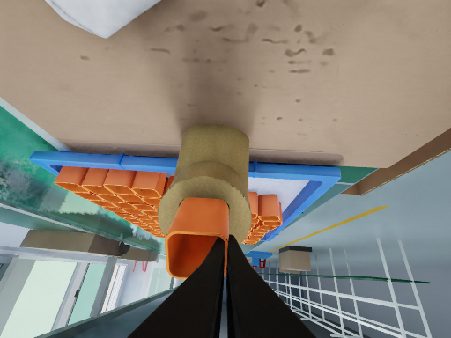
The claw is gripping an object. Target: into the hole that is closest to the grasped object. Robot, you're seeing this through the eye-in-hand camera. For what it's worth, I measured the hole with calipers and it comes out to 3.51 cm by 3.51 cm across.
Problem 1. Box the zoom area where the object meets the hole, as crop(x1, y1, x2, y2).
crop(130, 150, 270, 290)
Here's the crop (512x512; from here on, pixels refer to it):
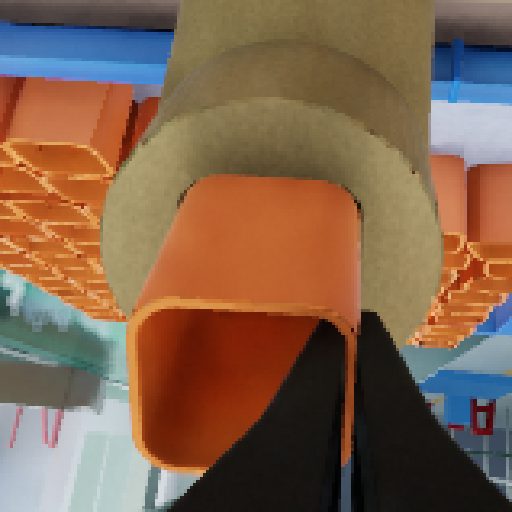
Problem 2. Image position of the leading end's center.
[271, 248]
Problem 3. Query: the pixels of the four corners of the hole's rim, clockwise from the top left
[174, 175], [364, 180], [359, 335], [185, 330]
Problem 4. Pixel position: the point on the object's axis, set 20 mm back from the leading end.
[256, 322]
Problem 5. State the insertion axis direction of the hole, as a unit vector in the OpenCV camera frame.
[0.02, -0.34, 0.94]
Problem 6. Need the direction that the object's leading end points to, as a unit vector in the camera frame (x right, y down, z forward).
[0.02, -0.36, 0.93]
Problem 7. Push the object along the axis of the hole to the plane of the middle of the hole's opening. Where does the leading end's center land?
[273, 236]
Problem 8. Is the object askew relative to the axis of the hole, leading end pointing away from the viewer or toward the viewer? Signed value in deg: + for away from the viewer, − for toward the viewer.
-1
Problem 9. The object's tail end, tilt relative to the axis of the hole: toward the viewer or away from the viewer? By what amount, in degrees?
away, 1°
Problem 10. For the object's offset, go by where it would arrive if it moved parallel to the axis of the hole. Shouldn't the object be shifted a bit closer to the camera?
No
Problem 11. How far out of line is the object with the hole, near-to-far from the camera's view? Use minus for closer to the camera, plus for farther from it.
-5.2 mm
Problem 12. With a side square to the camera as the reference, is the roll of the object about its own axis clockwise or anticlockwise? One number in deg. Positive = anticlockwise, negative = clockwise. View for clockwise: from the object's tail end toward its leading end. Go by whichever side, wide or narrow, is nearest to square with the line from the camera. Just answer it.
8
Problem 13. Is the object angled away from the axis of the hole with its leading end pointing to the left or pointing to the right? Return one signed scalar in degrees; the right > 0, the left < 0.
-1
